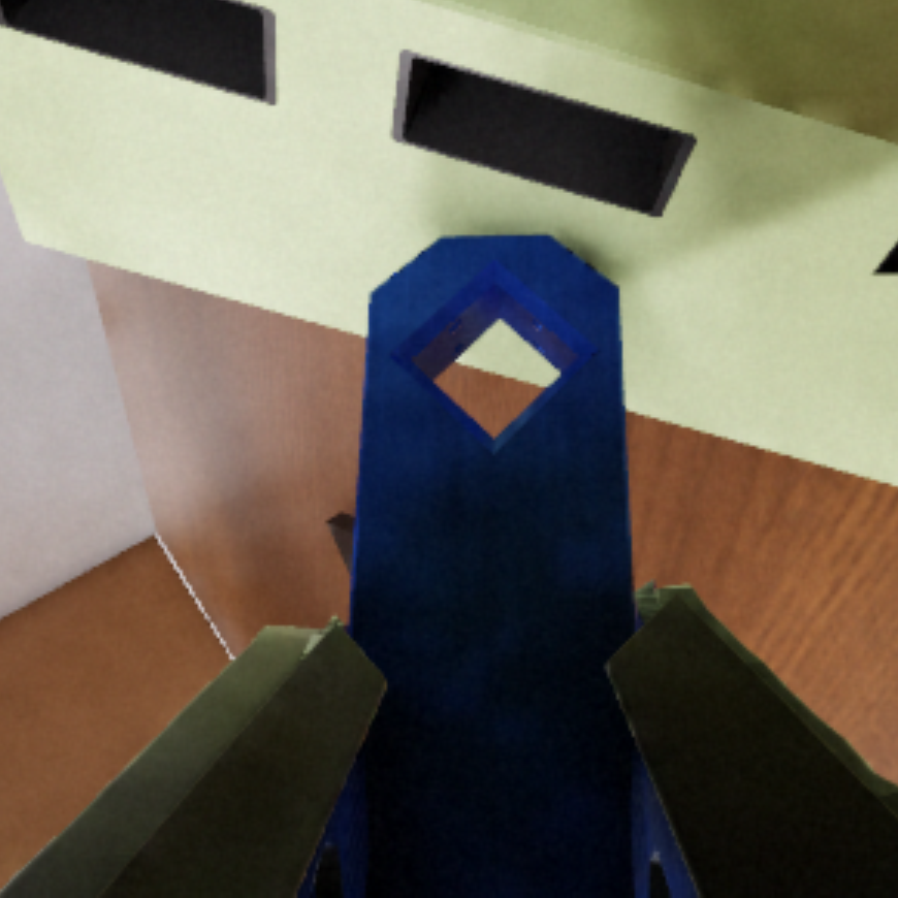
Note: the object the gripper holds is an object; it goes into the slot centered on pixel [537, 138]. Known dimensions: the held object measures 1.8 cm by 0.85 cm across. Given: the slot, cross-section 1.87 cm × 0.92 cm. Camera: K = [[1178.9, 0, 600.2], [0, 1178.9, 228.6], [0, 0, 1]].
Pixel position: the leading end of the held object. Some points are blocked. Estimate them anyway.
(498, 259)
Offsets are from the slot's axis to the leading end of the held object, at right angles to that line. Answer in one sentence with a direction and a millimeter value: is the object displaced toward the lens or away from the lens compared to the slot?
It is displaced 13.0 mm away from the lens.
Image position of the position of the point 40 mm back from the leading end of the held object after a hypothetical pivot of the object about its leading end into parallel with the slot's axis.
(328, 822)
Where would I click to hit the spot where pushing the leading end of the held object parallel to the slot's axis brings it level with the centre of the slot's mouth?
(505, 236)
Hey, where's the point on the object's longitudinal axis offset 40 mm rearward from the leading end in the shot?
(494, 845)
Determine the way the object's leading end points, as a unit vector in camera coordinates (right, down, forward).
[-0.04, -0.88, 0.48]
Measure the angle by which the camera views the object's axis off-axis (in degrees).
62.9°
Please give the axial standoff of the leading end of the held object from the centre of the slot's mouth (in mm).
2.2 mm
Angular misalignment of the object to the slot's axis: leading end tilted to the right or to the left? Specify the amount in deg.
Left, 14.5°
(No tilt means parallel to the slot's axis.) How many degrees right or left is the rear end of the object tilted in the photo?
14.5° right.
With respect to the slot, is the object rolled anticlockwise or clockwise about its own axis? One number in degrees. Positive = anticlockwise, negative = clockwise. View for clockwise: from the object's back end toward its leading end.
+10.5
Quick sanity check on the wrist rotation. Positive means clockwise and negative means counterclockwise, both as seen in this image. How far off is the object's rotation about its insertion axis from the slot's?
-10.5°
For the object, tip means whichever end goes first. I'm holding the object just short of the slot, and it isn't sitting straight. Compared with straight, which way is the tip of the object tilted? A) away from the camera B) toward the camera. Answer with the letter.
B
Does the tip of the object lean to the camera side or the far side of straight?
It leans to the camera side, by 4.3°.
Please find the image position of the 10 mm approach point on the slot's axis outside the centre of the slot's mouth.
(503, 255)
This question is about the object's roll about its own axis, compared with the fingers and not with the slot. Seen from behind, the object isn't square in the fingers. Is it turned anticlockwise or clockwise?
anticlockwise
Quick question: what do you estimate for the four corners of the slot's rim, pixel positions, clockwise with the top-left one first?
(412, 55), (685, 136), (651, 212), (401, 140)
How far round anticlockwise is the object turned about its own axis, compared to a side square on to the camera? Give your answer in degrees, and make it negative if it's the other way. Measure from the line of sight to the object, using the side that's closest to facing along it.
+3.2
